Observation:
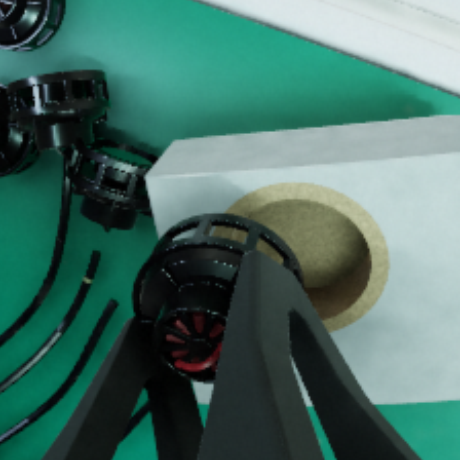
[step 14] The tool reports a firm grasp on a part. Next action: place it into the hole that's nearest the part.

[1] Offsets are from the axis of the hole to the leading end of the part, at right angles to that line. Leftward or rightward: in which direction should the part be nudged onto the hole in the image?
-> Rightward
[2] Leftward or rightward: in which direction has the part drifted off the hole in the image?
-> Leftward
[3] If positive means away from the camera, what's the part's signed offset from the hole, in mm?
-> -4 mm
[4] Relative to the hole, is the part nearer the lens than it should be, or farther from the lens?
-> Nearer
